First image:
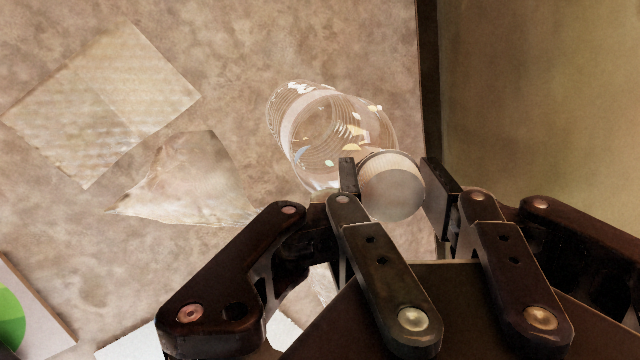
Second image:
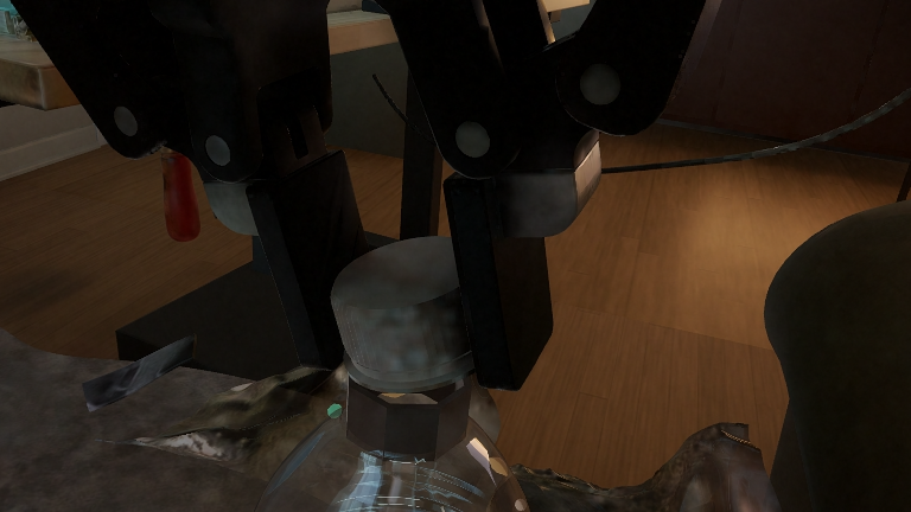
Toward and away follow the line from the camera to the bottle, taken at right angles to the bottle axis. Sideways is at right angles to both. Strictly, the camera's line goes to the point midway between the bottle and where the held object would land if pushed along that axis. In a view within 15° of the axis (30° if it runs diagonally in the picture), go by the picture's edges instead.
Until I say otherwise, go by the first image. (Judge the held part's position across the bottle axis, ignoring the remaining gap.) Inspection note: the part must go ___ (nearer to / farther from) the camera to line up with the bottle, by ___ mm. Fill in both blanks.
Nearer to, 1.7 mm
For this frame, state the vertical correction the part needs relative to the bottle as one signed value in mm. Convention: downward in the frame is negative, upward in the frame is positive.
-2.1 mm
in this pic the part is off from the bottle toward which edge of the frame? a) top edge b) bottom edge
a
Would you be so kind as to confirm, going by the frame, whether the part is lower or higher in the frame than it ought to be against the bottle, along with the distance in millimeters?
Higher, 2.1 mm
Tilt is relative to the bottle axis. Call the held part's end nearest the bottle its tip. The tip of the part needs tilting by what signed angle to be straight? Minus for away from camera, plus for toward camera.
+5°
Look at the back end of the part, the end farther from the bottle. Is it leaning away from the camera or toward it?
Toward it
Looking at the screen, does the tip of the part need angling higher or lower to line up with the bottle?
Lower
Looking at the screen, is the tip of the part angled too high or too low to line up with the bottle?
Too high
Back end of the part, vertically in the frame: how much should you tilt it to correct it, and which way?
16°, up
